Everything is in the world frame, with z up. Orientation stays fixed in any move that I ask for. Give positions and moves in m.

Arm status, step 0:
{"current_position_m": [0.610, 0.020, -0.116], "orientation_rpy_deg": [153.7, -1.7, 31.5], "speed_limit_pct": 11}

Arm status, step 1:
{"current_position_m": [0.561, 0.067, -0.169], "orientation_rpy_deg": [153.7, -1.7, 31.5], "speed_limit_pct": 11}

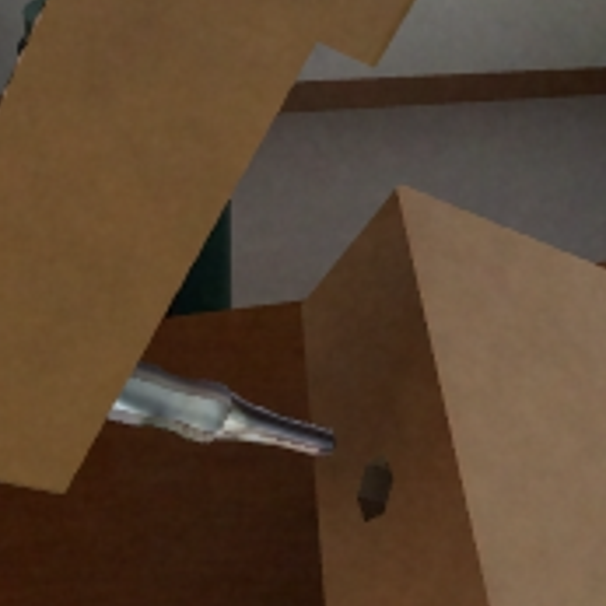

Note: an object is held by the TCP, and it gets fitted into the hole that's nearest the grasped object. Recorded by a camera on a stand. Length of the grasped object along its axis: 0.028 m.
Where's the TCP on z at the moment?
-0.169
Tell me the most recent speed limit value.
11%
